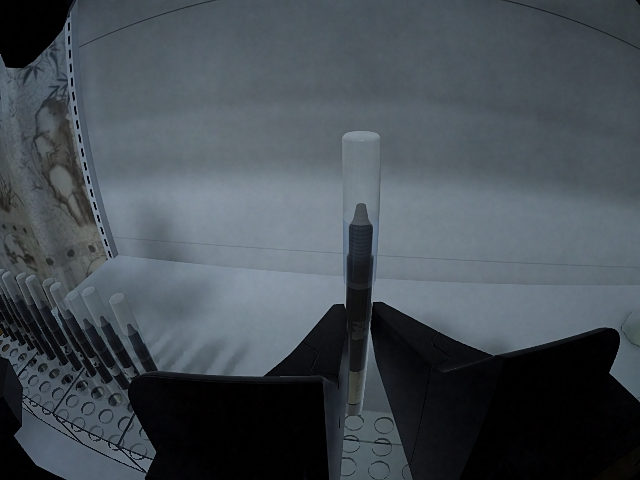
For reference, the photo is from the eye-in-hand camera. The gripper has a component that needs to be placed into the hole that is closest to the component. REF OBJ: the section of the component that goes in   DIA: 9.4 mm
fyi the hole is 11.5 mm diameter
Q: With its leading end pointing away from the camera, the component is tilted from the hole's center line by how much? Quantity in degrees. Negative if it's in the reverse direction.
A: +4
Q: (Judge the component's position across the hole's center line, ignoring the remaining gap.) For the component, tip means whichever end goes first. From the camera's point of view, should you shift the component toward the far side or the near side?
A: The near side
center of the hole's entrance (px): [349, 443]
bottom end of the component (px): [352, 409]
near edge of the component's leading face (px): [351, 417]
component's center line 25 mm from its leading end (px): [354, 384]
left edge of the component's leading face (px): [343, 408]
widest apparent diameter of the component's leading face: 19 px
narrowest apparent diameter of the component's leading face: 16 px
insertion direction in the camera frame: [0.04, 0.88, 0.47]
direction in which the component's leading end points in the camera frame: [0.05, 0.85, 0.52]
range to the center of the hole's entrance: 19.6 cm
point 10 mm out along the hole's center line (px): [350, 436]
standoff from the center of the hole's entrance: 34.2 mm
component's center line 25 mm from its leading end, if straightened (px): [354, 381]
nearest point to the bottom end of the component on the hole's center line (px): [352, 415]
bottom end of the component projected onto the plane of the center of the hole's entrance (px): [350, 437]
